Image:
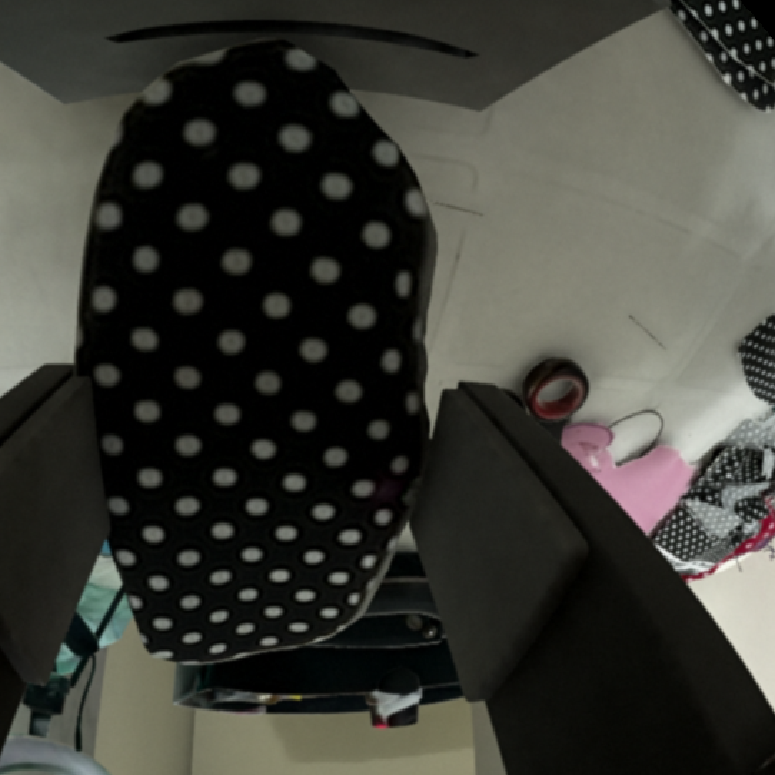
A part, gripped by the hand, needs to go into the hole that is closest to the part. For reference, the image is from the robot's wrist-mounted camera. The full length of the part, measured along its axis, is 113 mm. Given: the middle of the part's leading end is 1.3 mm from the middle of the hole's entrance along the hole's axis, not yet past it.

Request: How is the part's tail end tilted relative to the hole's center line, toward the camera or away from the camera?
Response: away

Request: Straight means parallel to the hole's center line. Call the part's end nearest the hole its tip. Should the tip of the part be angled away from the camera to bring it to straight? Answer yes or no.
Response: yes

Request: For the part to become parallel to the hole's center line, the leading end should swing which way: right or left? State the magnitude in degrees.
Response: left, 0.7°

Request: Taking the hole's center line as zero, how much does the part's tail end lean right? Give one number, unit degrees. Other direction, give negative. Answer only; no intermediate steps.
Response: -0.7

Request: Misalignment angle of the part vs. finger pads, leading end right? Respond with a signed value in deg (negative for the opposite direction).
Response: -0.9

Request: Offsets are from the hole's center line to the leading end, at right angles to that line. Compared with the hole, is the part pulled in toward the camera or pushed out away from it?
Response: Pushed out

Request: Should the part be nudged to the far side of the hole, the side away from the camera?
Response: No
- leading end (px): (264, 39)
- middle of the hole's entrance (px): (296, 27)
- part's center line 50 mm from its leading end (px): (254, 404)
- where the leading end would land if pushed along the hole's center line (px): (264, 31)
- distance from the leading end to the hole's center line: 4.1 mm
